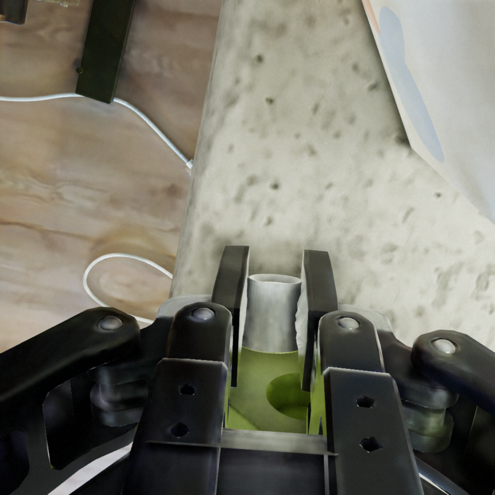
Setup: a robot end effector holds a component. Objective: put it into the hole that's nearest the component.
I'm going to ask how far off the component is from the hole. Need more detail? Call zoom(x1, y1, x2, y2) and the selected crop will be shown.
zoom(160, 220, 370, 430)
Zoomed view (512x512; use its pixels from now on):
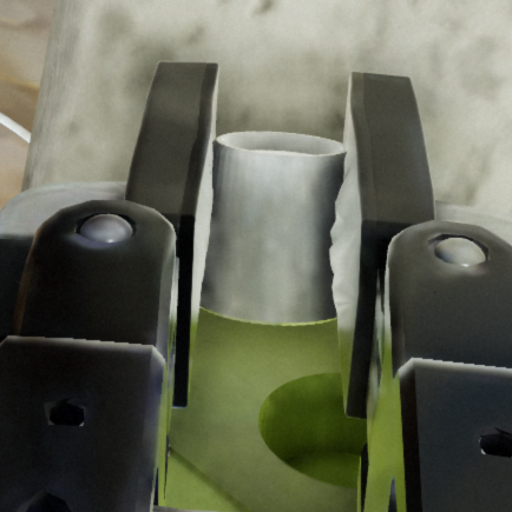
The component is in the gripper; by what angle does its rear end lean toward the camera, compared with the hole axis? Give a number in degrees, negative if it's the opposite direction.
-15
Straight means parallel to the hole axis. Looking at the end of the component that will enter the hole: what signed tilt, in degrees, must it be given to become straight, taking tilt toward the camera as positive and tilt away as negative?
-15°
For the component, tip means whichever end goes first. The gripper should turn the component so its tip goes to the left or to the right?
So the tip goes to the left.
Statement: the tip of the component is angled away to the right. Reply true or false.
true
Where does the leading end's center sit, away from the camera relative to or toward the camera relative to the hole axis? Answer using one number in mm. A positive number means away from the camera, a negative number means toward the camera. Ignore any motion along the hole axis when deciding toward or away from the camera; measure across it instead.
9.7
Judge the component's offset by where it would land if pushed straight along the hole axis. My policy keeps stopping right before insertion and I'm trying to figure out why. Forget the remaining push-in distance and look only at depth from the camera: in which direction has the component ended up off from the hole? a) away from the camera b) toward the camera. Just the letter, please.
a
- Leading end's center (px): (269, 302)
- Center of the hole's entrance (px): (353, 427)
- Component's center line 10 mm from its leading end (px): (275, 214)
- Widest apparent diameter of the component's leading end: 164 px
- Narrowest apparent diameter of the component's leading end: 46 px
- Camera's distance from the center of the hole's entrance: 15.0 cm
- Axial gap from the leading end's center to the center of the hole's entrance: 7.9 mm
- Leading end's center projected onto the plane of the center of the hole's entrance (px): (263, 362)
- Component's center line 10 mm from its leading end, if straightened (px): (278, 223)
